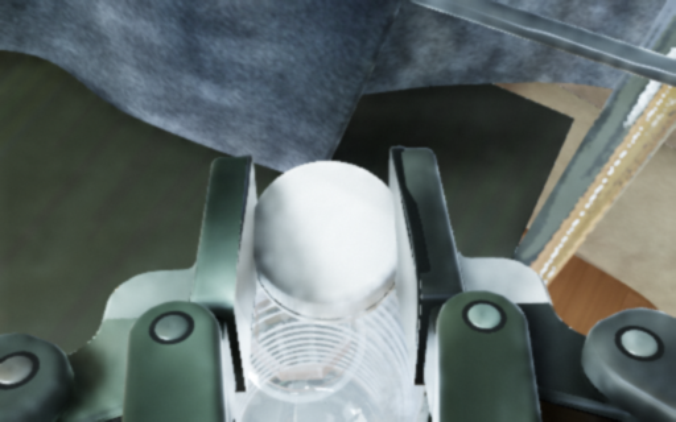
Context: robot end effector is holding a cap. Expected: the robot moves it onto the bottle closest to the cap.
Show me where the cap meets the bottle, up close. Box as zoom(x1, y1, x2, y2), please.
zoom(250, 90, 580, 420)
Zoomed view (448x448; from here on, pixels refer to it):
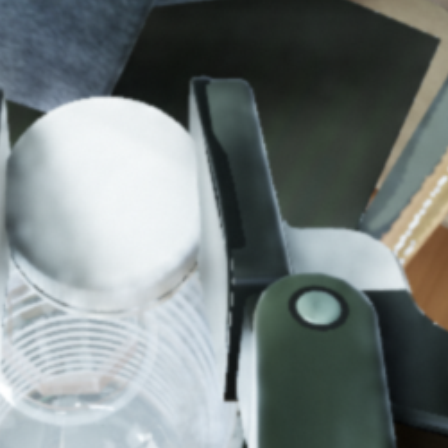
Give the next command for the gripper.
Move the cap 6.4 mm left and 6.3 mm towards the camera. Then slide it straight on.
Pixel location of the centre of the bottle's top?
(67, 313)
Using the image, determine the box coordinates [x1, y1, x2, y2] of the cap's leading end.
[5, 130, 208, 320]
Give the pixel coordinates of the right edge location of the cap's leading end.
(208, 215)
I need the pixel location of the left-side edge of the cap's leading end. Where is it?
(4, 227)
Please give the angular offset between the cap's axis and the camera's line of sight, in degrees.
22°
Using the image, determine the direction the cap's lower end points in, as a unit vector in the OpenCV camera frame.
[0.01, 0.42, 0.91]
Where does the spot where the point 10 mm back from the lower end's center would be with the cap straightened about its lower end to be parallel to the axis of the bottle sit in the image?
(106, 192)
